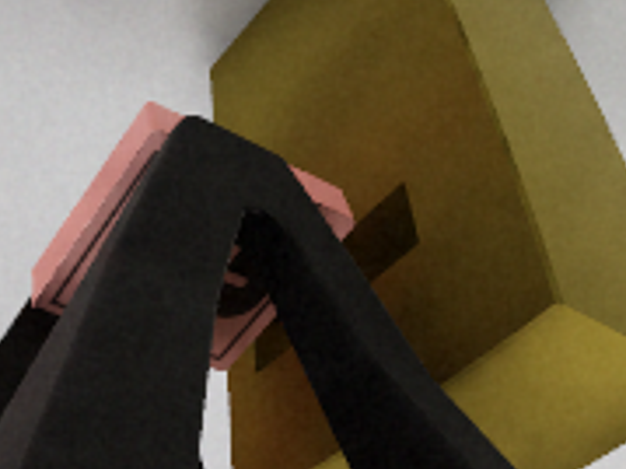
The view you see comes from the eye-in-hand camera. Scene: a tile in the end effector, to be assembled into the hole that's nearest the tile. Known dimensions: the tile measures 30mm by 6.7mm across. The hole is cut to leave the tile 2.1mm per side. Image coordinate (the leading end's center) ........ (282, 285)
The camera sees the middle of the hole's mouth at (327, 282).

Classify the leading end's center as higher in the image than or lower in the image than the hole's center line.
Lower

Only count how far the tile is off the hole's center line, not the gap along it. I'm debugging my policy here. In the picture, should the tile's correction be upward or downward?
Upward

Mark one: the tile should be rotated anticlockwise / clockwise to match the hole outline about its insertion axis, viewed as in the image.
clockwise

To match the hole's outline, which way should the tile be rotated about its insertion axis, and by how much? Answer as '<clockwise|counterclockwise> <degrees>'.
clockwise 11

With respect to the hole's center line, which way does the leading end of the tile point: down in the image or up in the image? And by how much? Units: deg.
Up, 1°

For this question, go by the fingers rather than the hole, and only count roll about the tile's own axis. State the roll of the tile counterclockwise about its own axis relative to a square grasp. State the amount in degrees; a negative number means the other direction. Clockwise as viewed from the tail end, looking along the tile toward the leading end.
+11

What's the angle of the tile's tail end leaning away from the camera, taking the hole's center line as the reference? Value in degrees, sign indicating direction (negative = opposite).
-1
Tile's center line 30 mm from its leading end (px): (86, 207)
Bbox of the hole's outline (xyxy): [251, 180, 419, 374]
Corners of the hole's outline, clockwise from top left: (251, 314), (404, 180), (419, 243), (255, 374)
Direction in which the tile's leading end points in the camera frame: [0.85, 0.36, 0.38]
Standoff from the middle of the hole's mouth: 7.1 mm
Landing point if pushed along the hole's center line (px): (322, 302)
